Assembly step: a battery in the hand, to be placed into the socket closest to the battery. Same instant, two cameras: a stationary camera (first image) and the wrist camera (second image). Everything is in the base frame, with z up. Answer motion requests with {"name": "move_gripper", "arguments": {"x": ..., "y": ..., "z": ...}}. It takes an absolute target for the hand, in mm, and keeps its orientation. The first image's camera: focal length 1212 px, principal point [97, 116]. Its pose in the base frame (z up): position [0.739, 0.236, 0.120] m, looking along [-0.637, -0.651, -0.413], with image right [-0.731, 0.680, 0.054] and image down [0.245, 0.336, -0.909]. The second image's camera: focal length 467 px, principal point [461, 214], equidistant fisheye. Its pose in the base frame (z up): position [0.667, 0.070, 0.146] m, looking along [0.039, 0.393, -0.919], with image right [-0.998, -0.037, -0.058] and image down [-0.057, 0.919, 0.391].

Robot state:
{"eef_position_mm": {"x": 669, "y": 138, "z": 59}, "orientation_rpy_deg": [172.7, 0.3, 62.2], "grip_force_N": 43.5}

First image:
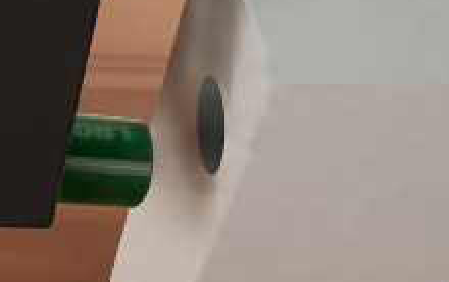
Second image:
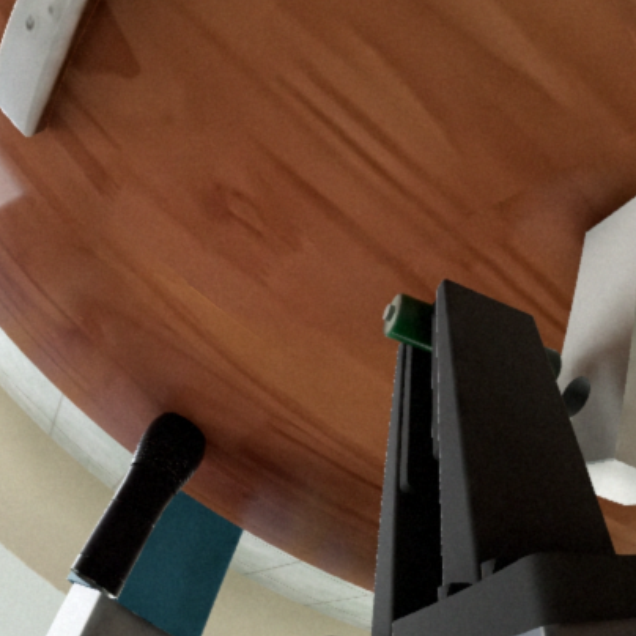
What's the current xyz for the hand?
{"x": 669, "y": 138, "z": 59}
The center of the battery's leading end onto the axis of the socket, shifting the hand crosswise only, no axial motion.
{"name": "move_gripper", "arguments": {"x": 669, "y": 138, "z": 64}}
